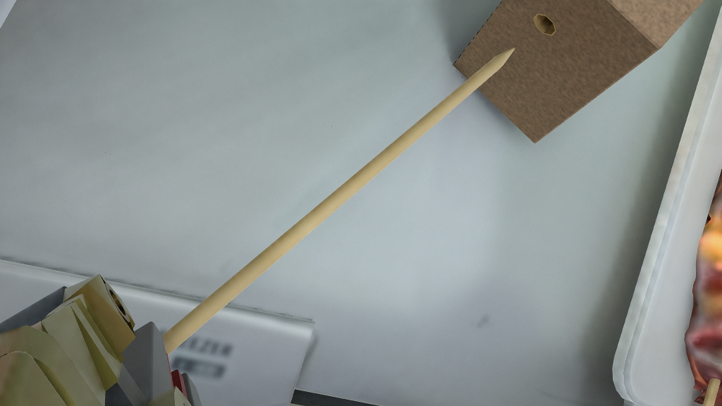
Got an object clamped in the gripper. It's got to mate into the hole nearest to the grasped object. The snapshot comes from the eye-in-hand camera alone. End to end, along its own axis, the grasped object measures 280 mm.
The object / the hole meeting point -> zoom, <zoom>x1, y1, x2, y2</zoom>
<zoom>430, 0, 600, 170</zoom>
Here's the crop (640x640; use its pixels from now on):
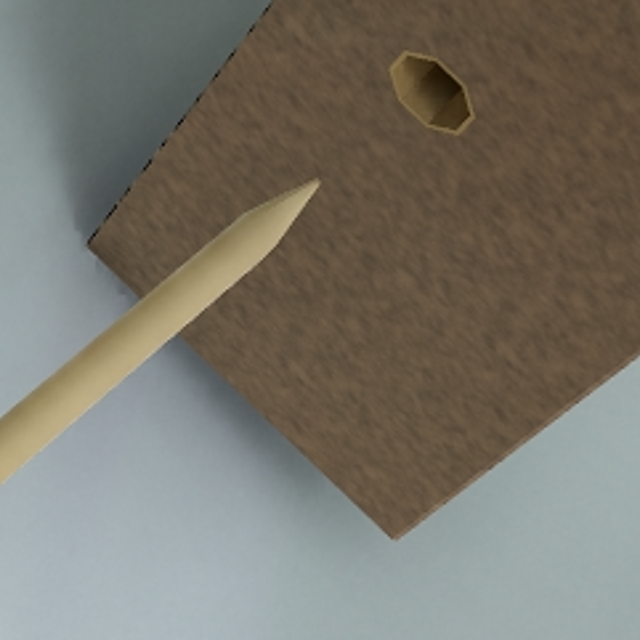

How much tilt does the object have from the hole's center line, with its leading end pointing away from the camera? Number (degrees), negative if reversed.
22

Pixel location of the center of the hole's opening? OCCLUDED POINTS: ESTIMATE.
(431, 93)

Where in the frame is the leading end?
(317, 181)

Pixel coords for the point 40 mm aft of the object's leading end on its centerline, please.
(96, 369)

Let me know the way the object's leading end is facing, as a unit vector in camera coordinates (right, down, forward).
[0.58, -0.51, 0.63]

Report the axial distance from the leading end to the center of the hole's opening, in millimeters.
15.0 mm

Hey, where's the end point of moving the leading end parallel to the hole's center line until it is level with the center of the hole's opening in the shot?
(415, 81)

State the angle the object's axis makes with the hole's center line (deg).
22°
